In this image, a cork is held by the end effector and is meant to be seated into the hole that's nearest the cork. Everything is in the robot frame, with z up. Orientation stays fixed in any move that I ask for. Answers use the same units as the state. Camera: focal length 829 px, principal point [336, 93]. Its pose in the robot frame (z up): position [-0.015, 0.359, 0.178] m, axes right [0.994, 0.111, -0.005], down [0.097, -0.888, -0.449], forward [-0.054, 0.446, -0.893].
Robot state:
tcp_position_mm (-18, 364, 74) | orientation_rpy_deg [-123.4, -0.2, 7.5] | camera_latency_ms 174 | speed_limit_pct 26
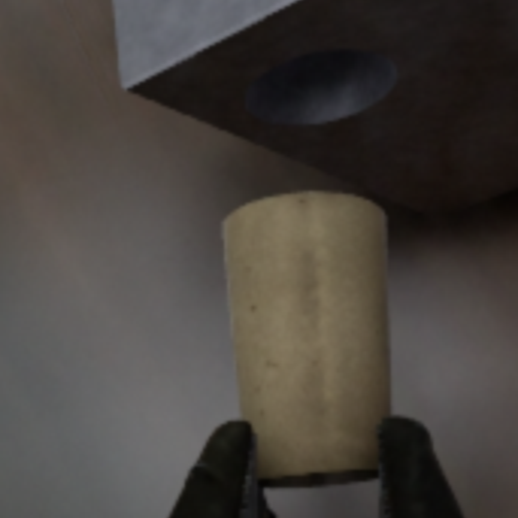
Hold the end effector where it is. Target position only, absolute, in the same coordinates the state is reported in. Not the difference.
(-18, 364, 74)
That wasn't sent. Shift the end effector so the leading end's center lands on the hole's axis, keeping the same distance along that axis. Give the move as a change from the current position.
(6, 2, -2)
